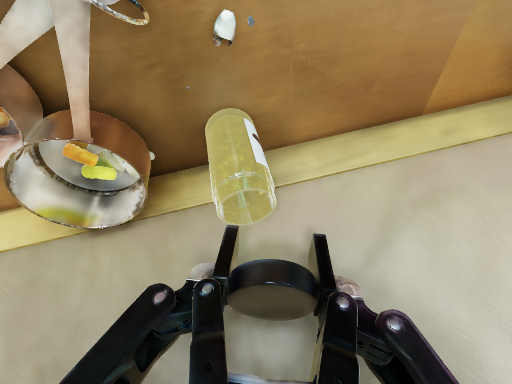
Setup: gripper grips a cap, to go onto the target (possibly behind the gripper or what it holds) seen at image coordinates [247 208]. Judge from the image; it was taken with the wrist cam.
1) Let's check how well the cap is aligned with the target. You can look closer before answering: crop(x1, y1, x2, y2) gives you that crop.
crop(190, 170, 380, 360)
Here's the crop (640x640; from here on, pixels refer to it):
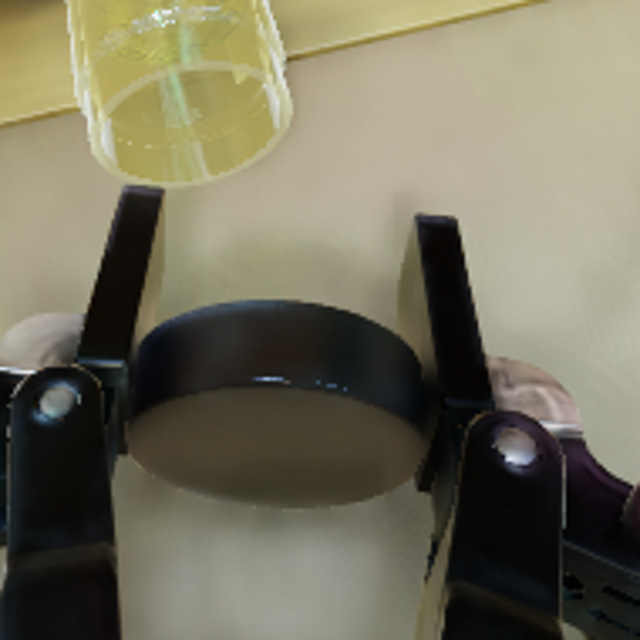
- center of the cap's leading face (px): (275, 375)
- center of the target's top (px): (193, 129)
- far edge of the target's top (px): (206, 183)
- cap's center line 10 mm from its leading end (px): (274, 440)
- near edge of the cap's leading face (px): (265, 297)
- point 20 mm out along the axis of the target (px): (213, 221)
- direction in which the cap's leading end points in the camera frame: [0.06, -0.69, 0.72]
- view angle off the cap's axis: 63.6 deg
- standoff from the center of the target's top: 47.5 mm
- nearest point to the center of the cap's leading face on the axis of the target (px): (247, 377)
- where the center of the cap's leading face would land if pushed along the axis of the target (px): (216, 131)
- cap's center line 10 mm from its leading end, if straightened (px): (291, 442)

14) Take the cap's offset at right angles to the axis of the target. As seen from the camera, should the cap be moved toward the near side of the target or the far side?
near

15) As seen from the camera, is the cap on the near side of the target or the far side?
far

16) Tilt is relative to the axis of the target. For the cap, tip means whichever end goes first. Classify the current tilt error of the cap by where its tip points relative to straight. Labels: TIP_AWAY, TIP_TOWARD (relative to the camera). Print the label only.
TIP_AWAY

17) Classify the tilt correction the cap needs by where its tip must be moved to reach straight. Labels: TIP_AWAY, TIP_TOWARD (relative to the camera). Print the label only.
TIP_TOWARD

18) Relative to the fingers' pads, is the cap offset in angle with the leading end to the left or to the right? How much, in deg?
left, 2.5 deg

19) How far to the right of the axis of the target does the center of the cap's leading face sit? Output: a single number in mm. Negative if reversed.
+4.2

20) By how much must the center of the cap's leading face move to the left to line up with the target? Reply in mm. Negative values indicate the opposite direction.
+4.2

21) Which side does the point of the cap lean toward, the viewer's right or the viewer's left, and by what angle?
The viewer's right, 14.0°
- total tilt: 16.1 deg
